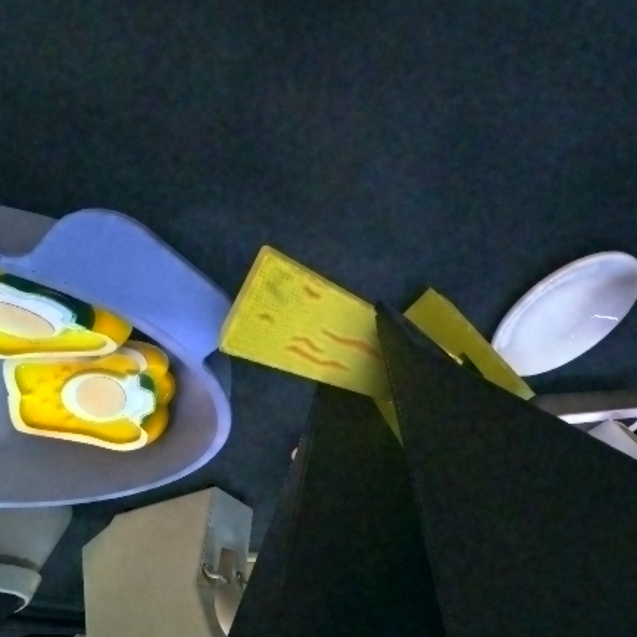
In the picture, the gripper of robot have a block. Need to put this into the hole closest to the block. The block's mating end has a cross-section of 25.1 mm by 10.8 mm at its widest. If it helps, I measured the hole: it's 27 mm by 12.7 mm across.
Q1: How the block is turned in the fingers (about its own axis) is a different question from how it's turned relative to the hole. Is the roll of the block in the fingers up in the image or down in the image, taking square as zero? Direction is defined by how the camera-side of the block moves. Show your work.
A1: Across its leading end, its midline runs from [416, 403] to [454, 354]
Square in the fingers, that would run from [412, 397] to [459, 359]
So it's rolled about 15° up in the image
=> up
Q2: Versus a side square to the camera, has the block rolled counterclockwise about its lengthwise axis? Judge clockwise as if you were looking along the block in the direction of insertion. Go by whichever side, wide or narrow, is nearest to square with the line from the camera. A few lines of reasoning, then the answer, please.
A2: Across its leading end, its midline runs from [416, 403] to [454, 354]
Square to the camera, that would run from [422, 409] to [447, 350]
So it's rolled about 17° clockwise
=> no
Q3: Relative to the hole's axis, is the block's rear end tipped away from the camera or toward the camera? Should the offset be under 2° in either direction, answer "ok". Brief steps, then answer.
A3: If it were straight, the block would be seen about 27° from end-on
It's seen about 37° from end-on
Its rear end leans 37 - 27 = 10° away from the camera, so its leading end points toward the camera
=> away
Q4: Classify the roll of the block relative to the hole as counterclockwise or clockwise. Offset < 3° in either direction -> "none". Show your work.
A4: Across its leading end, its midline runs from [416, 403] to [454, 354]
Matched to the hole, that would run from [412, 398] to [459, 359]
So it's rolled about 14° counterclockwise
=> counterclockwise
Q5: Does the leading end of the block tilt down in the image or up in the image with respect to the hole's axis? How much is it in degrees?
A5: 4° down
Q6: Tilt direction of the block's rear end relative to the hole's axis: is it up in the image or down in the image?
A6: up
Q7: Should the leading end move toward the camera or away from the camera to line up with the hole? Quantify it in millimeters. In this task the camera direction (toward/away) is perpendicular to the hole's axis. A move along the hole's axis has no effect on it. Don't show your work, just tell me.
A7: 2.5 mm toward
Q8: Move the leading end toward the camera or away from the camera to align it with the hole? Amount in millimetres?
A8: 2.5 mm toward
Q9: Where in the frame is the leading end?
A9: [435, 379]
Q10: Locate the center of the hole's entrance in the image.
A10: [446, 384]
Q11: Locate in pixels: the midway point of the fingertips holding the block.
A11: [367, 340]
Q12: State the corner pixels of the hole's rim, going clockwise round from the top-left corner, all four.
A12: [413, 390], [463, 351], [484, 376], [429, 416]
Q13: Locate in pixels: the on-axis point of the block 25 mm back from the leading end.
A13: [391, 361]
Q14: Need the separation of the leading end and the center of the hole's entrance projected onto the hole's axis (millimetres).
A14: 5.0
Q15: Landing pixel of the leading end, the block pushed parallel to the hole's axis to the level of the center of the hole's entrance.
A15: [440, 381]
